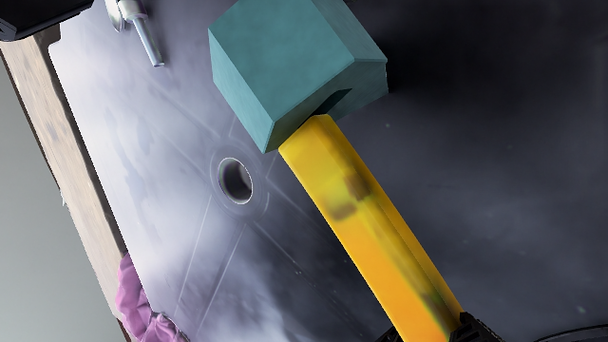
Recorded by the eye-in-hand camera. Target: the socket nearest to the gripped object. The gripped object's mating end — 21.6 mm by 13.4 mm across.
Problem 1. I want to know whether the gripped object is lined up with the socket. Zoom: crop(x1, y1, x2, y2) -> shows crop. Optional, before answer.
crop(180, 20, 440, 280)
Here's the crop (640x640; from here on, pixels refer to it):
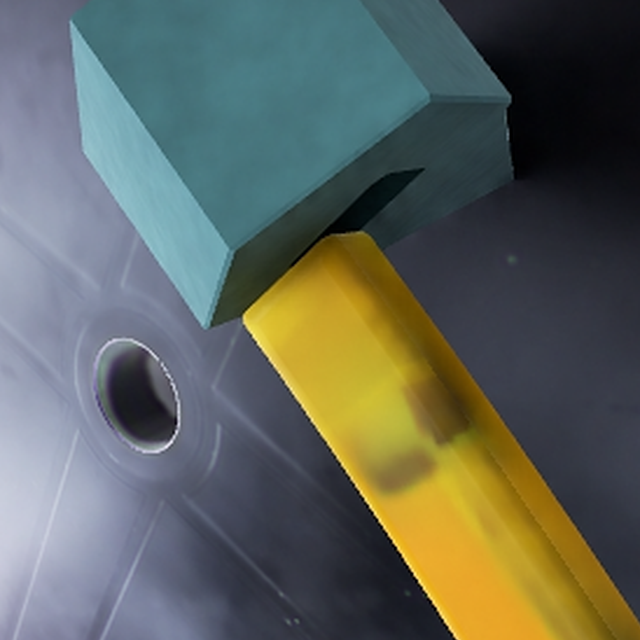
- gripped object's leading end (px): x=298, y=269
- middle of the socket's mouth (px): x=353, y=220
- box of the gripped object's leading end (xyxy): [231, 226, 364, 312]
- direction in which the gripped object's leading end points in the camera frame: [-0.54, -0.84, 0.09]
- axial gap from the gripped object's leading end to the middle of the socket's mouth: 1.7 mm
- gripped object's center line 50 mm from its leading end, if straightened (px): x=493, y=547
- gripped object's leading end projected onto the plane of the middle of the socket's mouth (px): x=291, y=260
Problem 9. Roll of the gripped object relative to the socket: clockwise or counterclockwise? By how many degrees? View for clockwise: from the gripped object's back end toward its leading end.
clockwise, 6.6°
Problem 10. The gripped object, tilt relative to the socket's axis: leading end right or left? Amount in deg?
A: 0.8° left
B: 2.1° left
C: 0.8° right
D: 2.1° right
D
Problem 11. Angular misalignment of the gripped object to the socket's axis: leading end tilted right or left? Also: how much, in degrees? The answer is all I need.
right, 2.1°
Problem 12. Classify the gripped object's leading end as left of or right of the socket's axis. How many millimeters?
left, 11.1 mm
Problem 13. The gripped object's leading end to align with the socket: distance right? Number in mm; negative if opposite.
11.1
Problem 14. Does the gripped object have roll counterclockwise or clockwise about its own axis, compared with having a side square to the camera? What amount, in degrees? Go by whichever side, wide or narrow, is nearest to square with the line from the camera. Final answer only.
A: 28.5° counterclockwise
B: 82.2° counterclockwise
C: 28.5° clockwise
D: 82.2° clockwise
A
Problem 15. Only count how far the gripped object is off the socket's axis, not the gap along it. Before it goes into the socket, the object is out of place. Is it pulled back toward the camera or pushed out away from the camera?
Pulled back
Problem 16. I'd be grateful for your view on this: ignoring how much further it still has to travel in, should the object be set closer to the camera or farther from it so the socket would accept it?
farther
